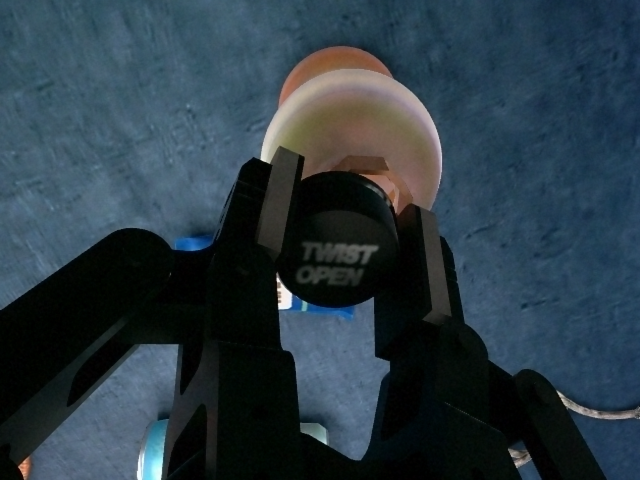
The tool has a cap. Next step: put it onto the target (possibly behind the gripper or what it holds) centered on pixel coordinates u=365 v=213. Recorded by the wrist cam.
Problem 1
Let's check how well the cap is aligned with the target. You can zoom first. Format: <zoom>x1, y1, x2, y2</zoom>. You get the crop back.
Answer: <zoom>230, 100, 460, 330</zoom>
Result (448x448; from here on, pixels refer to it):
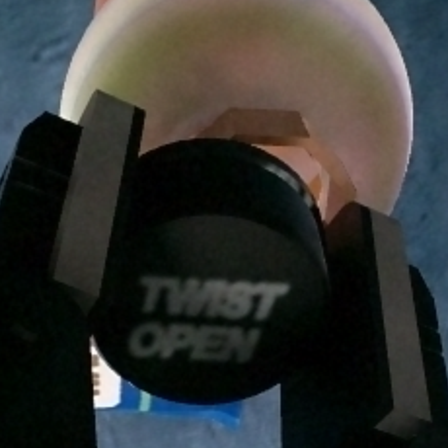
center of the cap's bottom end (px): (204, 245)
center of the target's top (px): (264, 220)
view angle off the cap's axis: 32.1 degrees
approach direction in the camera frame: [-0.02, -0.42, 0.91]
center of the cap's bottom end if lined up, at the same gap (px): (270, 241)
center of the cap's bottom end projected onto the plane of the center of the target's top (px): (202, 224)
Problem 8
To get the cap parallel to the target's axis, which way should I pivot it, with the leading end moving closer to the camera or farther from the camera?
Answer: farther
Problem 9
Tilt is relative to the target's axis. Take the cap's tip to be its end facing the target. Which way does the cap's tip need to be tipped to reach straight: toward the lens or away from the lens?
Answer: Away from the lens, by 8.5°.
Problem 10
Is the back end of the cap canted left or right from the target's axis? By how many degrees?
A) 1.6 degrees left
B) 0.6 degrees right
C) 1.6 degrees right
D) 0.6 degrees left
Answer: A
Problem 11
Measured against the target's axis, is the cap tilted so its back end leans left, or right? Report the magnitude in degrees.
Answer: 1.6 degrees left
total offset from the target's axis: 9.0 mm
